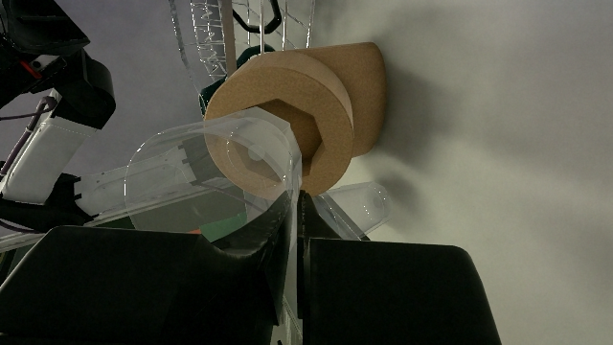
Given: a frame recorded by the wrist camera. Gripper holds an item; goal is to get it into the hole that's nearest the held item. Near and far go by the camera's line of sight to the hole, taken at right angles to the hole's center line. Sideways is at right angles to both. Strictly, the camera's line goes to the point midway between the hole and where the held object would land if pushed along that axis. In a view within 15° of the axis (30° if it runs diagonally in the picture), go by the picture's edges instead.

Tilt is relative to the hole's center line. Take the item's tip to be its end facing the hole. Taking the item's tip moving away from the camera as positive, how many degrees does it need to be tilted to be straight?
-10°
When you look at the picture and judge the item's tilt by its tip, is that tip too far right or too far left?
The tip is too far right.
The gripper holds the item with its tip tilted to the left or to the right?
The tip is tilted to the right.
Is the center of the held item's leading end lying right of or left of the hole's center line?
Left
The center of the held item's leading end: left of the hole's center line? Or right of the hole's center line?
Left
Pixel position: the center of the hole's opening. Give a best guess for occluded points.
(277, 144)
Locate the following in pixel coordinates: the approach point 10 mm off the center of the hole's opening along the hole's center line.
(275, 151)
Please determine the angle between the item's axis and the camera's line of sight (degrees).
25
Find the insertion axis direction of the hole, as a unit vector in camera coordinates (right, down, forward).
[0.10, -0.57, 0.81]
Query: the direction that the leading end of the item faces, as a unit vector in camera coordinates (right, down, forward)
[0.10, -0.41, 0.91]
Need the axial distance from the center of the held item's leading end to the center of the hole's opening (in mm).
13
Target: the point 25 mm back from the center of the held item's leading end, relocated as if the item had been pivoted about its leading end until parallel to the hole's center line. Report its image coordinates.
(248, 169)
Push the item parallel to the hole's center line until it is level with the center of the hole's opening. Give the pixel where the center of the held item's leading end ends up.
(261, 142)
